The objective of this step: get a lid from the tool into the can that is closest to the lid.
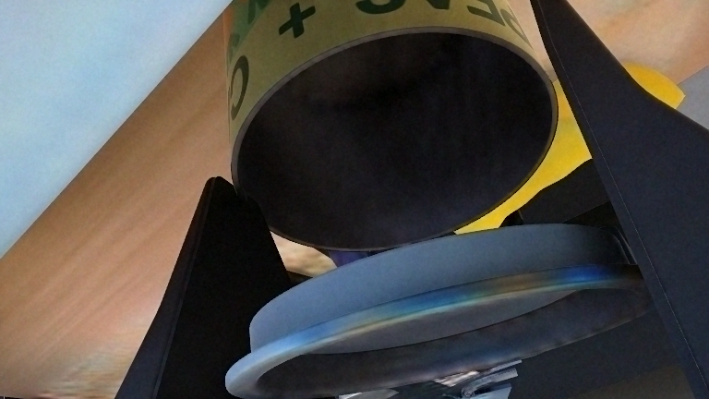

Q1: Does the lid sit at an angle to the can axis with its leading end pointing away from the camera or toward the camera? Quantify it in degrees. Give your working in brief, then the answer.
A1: If it were straight, the lid would be seen about 65° from end-on
It's seen about 77° from end-on
Its rear end leans 77 - 65 = 12° away from the camera, so its leading end points toward the camera
Answer: Toward, 12°
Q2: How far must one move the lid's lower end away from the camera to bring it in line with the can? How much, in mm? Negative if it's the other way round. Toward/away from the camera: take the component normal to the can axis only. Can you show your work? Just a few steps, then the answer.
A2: Leading end at [432, 299], can at [397, 163]
Gap along the axis ≈ 31.7 mm
Pushed straight in, it lands at [392, 153]
Its miss has a component of 11.2 px toward the camera
Scale that way ≈ 3.21 px/mm
Offset = 11.2 / 3.21 = 3.5 mm
Answer: +3.5
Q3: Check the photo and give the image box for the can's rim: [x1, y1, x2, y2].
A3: [239, 35, 552, 248]
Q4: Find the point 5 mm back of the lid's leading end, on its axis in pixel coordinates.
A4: [440, 329]
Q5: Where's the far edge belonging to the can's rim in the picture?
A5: [418, 241]
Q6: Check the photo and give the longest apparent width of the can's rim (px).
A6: 320 px
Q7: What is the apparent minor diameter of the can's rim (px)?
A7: 203 px
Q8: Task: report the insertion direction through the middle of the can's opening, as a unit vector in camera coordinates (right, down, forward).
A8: [-0.17, -0.79, 0.59]
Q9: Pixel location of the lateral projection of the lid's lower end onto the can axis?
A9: [436, 307]
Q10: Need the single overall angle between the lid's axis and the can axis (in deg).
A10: 12°
